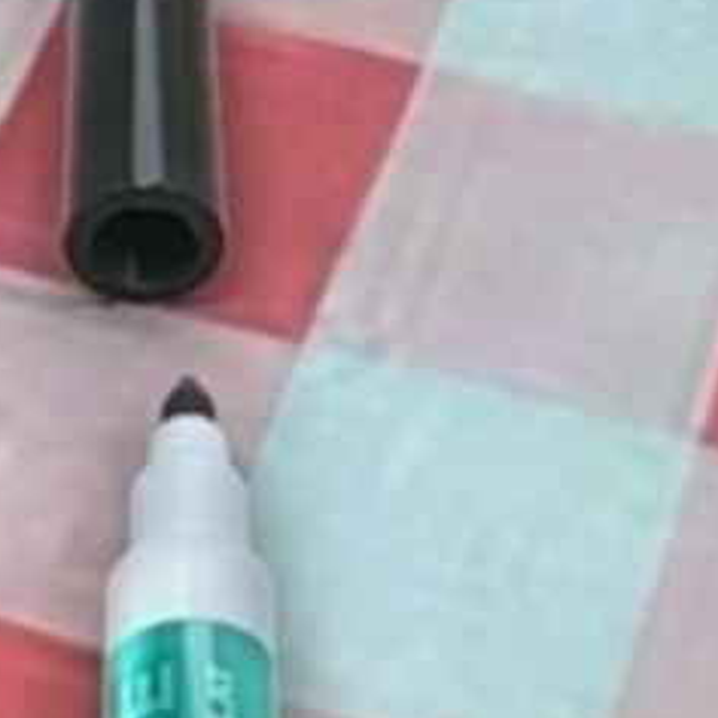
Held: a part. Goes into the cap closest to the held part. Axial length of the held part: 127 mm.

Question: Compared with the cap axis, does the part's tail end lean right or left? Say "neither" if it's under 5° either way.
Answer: neither
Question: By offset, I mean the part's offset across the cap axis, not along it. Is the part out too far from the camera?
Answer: No
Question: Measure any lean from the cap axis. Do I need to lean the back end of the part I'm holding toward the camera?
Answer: No.
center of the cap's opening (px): (144, 248)
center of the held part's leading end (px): (188, 379)
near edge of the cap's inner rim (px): (143, 206)
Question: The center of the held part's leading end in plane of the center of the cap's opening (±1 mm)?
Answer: no
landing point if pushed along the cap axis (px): (185, 230)
